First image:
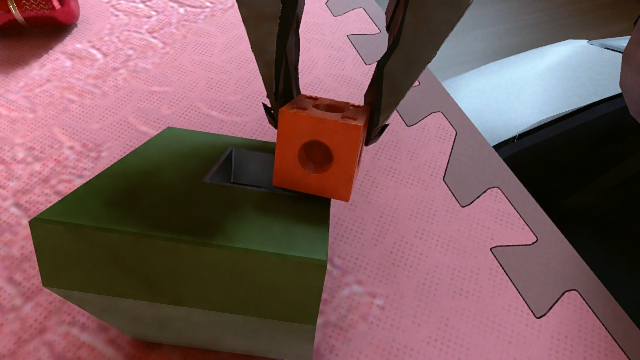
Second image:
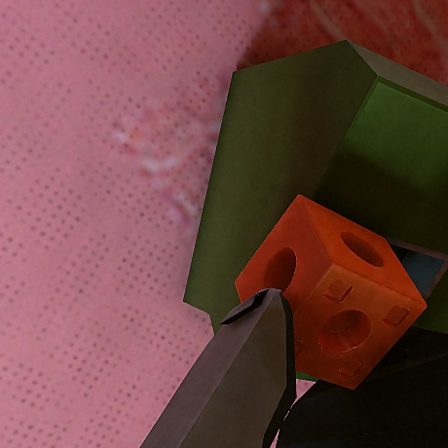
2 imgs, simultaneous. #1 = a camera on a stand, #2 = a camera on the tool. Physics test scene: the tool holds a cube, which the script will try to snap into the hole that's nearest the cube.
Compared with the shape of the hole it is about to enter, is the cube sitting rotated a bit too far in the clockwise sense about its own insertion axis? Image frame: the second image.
Yes
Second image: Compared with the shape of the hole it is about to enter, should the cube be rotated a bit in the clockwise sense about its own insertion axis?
No
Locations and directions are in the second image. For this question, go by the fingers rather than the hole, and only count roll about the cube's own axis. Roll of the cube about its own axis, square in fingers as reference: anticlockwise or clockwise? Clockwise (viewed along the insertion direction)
Clockwise
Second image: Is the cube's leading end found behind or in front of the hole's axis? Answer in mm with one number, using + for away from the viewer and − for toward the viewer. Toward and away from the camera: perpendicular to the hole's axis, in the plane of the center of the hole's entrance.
-15.9
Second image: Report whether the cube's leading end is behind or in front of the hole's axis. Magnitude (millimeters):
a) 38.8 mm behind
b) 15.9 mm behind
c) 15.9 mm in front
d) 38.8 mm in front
c
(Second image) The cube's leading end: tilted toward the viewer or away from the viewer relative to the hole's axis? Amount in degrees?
Away, 0.2°
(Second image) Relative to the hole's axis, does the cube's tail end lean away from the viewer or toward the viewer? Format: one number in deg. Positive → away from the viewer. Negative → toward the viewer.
-0.2
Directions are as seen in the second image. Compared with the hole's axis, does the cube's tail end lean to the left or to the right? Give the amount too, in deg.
Right, 0.5°
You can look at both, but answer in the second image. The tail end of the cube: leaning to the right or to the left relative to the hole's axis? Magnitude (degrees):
Right, 0.5°
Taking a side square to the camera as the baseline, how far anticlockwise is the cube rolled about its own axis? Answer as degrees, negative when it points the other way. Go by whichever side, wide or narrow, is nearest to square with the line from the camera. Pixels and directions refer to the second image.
33.7
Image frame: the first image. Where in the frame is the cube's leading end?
x=318, y=178
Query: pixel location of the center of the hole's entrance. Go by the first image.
x=263, y=168
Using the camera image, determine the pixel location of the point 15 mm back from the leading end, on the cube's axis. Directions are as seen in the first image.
x=326, y=125
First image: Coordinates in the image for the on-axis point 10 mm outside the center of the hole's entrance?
x=266, y=135
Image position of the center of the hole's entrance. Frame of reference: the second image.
x=365, y=295
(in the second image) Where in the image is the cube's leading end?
x=310, y=259
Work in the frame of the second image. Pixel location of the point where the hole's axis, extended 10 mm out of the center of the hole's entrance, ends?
x=383, y=329
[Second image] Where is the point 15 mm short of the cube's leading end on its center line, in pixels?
x=336, y=313
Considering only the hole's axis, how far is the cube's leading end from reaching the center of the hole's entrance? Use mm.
2.2 mm
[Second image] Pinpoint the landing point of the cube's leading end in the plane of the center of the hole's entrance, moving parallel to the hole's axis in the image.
x=307, y=252
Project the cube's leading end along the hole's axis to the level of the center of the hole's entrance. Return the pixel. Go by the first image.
x=317, y=186
